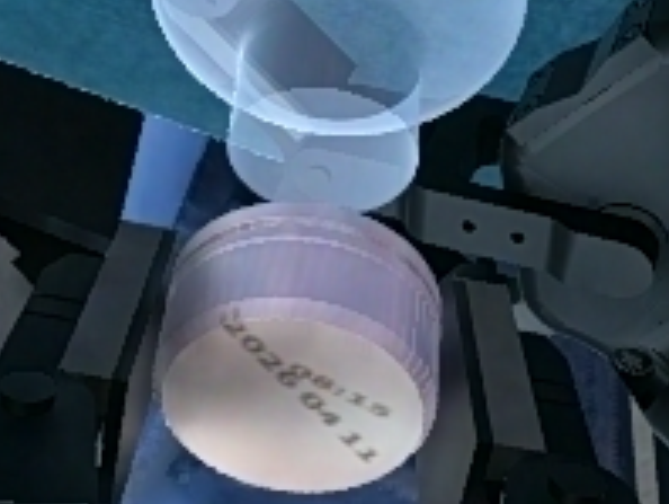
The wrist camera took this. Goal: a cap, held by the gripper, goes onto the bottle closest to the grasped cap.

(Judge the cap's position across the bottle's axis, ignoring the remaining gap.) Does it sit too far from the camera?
Yes.
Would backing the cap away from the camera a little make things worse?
Yes
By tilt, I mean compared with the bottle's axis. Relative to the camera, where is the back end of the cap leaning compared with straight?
Toward the camera
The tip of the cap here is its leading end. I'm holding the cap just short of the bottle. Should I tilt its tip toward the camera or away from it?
Toward the camera.
